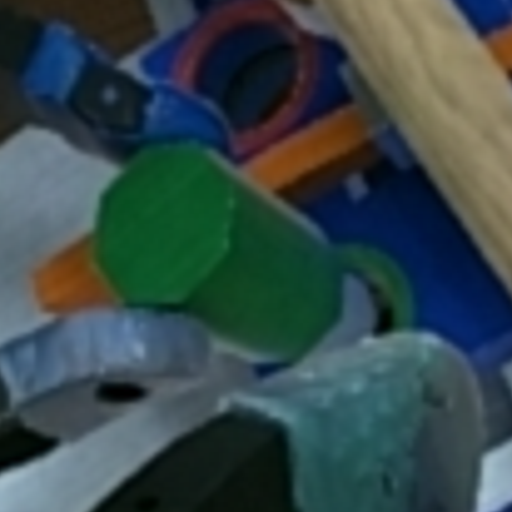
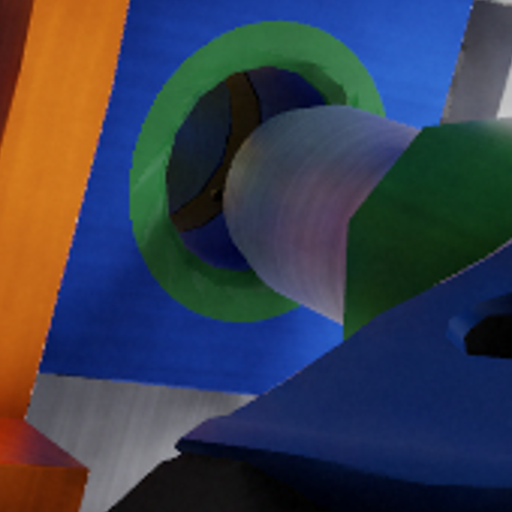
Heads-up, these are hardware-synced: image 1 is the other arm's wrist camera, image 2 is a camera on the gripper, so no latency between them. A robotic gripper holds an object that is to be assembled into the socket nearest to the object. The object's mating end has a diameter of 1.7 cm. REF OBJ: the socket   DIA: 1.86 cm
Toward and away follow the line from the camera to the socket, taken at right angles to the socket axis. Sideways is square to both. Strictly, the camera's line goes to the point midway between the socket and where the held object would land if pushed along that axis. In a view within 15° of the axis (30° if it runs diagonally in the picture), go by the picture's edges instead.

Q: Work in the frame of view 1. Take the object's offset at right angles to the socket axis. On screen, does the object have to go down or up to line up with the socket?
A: Up
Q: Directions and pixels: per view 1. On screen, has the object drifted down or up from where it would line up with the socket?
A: Down
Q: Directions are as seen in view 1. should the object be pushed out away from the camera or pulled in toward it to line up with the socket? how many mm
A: pushed out away from the camera, 0.9 mm
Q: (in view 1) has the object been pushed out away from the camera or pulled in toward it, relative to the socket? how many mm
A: pulled in toward the camera, 0.9 mm
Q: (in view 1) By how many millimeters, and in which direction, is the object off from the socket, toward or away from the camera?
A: 0.9 mm toward the camera
